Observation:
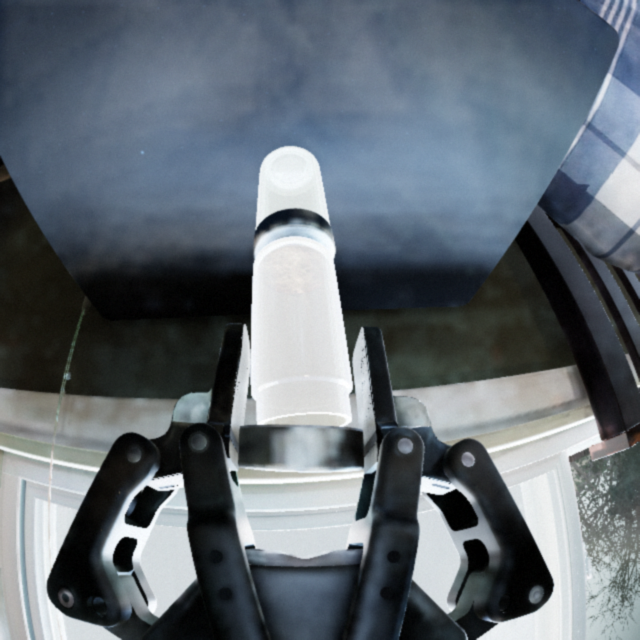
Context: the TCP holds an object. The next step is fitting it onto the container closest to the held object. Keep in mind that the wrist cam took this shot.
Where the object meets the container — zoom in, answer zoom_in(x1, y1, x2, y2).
zoom_in(150, 300, 390, 540)
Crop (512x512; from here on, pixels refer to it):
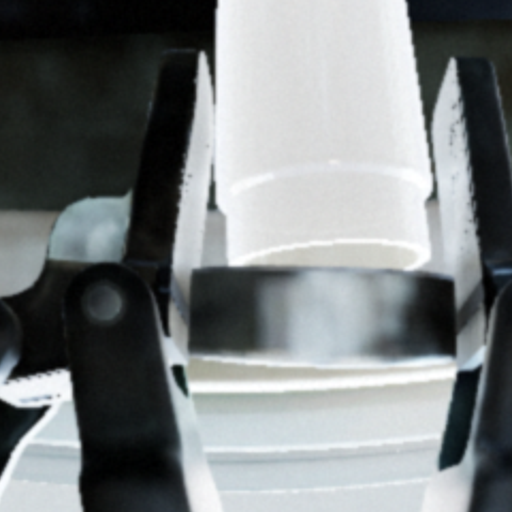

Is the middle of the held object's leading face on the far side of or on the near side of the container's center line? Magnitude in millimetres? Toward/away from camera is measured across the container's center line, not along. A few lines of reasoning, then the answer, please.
Leading end at (321,280), container at (330,267)
Gap along the axis ≈ 6.1 mm
Pushed straight on, it lands at (318,244)
Its miss has a component of 22.8 px to the near side
Scale that way ≈ 1.36 px/mm
Offset = 22.8 / 1.36 = 16.8 mm
Answer: 16.8 mm to the near side

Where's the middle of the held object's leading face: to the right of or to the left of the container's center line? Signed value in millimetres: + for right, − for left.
-1.7

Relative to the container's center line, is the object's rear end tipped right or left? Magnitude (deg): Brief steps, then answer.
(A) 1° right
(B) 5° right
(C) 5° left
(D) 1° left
Leading end at (321,280)
10 mm back along its center line: (320,340)
If it were straight, that would be at (325,340)
The difference has a component of 5.6 px left
At about 6.27 px/mm, that's 5.6 / 6.27 = 0.9 mm
Its rear end leans asin(0.9 / 10) = 5° that way, so its leading end points right
Answer: C

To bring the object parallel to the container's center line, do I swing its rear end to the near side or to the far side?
Near side

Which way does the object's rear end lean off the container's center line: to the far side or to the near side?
Far side
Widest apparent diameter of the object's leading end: 271 px
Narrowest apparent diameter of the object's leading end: 25 px
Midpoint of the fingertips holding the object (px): (326,82)
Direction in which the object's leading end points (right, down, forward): [0.01, -0.90, 0.43]
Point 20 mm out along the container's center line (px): (338,370)
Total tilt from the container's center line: 9°
